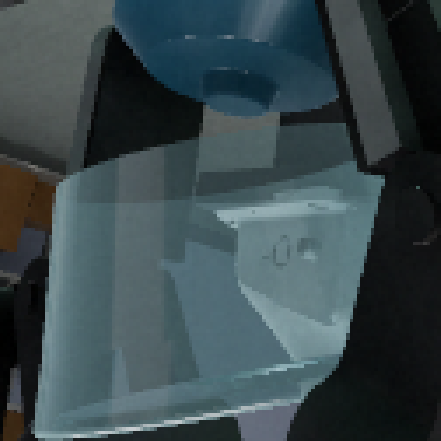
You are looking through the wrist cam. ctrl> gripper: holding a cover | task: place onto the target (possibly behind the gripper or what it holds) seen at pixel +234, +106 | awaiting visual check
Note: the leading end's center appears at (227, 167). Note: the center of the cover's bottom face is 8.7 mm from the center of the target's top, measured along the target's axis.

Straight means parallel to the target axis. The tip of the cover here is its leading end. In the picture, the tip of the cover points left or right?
left
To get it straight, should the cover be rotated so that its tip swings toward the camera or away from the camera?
Away from the camera
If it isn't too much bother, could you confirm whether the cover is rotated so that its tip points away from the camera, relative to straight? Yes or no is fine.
No
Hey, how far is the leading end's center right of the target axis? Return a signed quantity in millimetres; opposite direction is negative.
0.4
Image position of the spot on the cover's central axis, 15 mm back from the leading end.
(243, 287)
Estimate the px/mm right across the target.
6.7
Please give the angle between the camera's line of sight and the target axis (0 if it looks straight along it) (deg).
72°
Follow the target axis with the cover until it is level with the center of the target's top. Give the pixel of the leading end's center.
(237, 106)
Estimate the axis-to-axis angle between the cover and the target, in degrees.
19°
